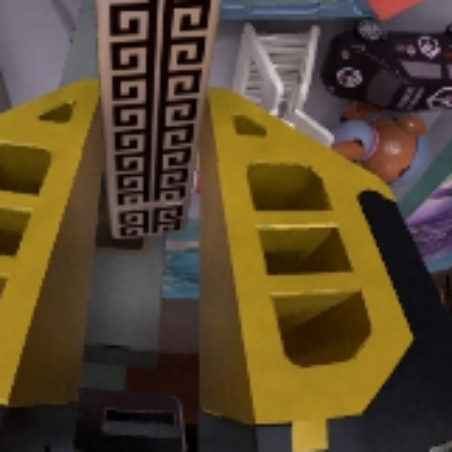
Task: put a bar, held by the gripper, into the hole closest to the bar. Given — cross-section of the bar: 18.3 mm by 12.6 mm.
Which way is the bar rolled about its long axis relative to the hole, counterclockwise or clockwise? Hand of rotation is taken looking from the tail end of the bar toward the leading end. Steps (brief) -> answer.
Across its leading end, its midline runs from (110, 220) to (180, 212)
Matched to the hole, that would run from (110, 213) to (180, 219)
So it's rolled about 13° counterclockwise
Answer: Counterclockwise

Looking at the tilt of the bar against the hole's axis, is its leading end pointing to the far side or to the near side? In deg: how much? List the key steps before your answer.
Leading end at (145, 216)
50 mm back along its center line: (149, 83)
If it were straight, that would be at (148, 102)
The difference has a component of 20.2 px to the far side
At about 4.54 px/mm, that's 20.2 / 4.54 = 4.4 mm
Its tail end leans asin(4.4 / 50) = 5° that way, so its leading end points to the near side
Answer: Near side, 5°

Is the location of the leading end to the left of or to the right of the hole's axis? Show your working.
Leading end at (145, 216), hole at (103, 219)
Gap along the axis ≈ 1.6 mm
Pushed straight in, it lands at (145, 218)
Its miss has a component of 41.3 px right
Scale that way ≈ 3.95 px/mm
Offset = 41.3 / 3.95 = 10.5 mm
Answer: Right

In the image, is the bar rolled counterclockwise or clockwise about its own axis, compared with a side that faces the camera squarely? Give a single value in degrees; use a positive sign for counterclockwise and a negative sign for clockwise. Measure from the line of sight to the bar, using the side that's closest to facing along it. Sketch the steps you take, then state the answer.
Across its leading end, its midline runs from (110, 220) to (180, 212)
Square to the camera, that would run from (110, 214) to (180, 217)
So it's rolled about 10° counterclockwise
Answer: 10

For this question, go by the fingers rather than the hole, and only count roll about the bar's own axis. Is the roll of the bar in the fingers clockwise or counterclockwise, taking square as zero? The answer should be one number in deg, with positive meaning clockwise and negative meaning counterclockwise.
-12

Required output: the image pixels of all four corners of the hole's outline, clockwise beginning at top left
(68, 188), (147, 197), (143, 251), (58, 241)

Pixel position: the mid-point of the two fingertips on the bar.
(155, 99)

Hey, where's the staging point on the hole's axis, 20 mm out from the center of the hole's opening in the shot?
(98, 185)

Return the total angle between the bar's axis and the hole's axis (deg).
5°
